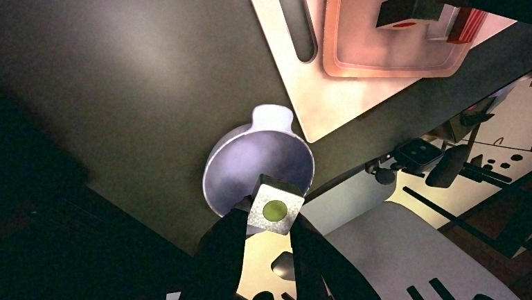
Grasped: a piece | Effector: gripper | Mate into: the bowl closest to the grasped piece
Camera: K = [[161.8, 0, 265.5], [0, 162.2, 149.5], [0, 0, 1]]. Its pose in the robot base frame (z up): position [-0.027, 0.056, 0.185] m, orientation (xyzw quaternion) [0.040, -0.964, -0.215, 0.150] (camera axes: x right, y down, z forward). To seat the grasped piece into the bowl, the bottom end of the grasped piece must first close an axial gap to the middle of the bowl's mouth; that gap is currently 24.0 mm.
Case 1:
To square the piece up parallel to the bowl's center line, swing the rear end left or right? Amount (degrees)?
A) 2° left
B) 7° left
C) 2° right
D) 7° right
D
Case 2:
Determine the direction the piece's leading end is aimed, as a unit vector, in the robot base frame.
[-0.22, 0.18, -0.96]
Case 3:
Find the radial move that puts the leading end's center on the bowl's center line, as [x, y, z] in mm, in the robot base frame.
[1.3, 2.3, 0.0]
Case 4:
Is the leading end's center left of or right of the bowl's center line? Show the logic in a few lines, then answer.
Leading end at [271, 196], bowl at [263, 183]
Gap along the axis ≈ 24.0 mm
Pushed straight in, it lands at [264, 181]
Its miss has a component of 2.1 px right
Scale that way ≈ 0.97 px/mm
Offset = 2.1 / 0.97 = 2.2 mm
Answer: right
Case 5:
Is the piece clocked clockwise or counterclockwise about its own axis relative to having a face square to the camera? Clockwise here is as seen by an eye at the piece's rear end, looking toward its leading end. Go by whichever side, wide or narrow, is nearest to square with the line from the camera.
clockwise
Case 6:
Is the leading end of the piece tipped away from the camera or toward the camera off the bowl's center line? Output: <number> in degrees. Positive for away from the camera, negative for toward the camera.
15
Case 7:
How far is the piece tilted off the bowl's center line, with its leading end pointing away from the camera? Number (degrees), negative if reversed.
15
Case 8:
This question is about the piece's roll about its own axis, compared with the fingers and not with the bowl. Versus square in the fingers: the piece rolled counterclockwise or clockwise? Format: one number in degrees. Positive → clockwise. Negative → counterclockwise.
1
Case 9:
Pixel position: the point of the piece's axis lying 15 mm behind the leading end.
[273, 206]
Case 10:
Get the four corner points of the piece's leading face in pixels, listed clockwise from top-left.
[260, 172], [298, 185], [282, 219], [245, 207]
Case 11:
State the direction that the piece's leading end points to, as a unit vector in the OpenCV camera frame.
[-0.08, -0.25, 0.97]
